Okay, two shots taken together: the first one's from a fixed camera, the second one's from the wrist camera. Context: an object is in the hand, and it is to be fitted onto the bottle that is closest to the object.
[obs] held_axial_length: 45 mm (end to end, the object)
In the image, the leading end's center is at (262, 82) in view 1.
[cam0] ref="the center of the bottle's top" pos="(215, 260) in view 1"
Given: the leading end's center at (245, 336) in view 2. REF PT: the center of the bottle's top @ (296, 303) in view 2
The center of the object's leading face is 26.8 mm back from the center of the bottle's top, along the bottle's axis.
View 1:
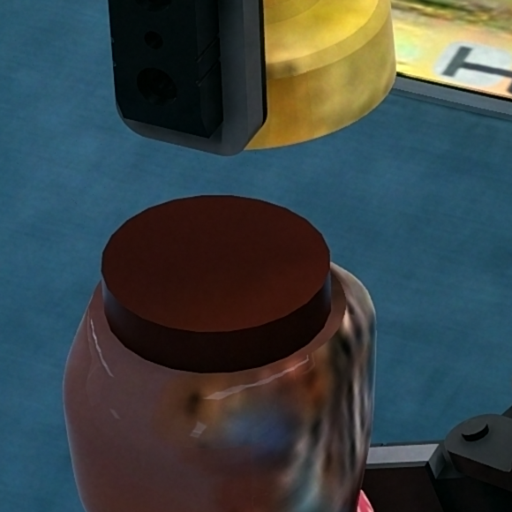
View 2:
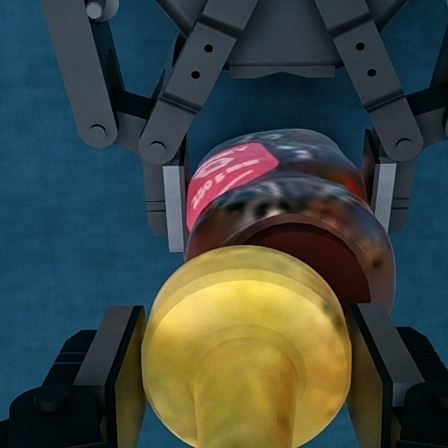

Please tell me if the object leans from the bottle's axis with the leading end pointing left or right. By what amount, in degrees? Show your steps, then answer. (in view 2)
Leading end at (245, 336)
30 mm back along its center line: (246, 416)
If it were straight, that would be at (250, 406)
The difference has a component of 5.2 px left
At about 5.79 px/mm, that's 5.2 / 5.79 = 0.9 mm
Its rear end leans asin(0.9 / 30) = 2° that way, so its leading end points right
=> right, 2°
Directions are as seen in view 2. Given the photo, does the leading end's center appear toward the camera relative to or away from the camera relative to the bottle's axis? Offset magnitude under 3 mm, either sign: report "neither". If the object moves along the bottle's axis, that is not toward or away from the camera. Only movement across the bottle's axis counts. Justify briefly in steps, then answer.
View 2: leading end at (245, 336), bottle at (296, 303)
View 1: leading end at (262, 82), bottle at (215, 260)
Let g be the gap along the axis, d the offset away from view 2's camera, and s the offset to the right in view 2
s ≈ -12.5 mm
In view 2 it looks 4.2 mm out along the axis: 0.36 g + 0.93 d + 0.08 s = 4.2
In view 1 it looks 27.5 mm out along the axis: 0.8 g + 0.2 d - 0.57 s = 27.5
Solving: g = 26.6 mm, d = -4.7 mm
=> toward
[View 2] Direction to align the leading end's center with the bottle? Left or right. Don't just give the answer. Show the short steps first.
Leading end at (245, 336), bottle at (296, 303)
Gap along the axis ≈ 26.8 mm
Pushed straight on, it lands at (243, 292)
Its miss has a component of 50.8 px left
Scale that way ≈ 4.07 px/mm
Offset = 50.8 / 4.07 = 12.5 mm
=> right
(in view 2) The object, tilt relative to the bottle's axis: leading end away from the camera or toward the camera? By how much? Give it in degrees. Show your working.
Leading end at (245, 336)
30 mm back along its center line: (246, 416)
If it were straight, that would be at (250, 406)
The difference has a component of 9.8 px away from the camera
At about 5.34 px/mm, that's 9.8 / 5.34 = 1.8 mm
Its rear end leans asin(1.8 / 30) = 3° that way, so its leading end points toward the camera
=> toward, 3°
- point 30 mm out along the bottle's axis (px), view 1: (208, 104)
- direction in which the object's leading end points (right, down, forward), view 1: [0.09, 0.81, 0.59]
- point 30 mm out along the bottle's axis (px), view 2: (309, 355)
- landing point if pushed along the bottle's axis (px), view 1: (266, 220)
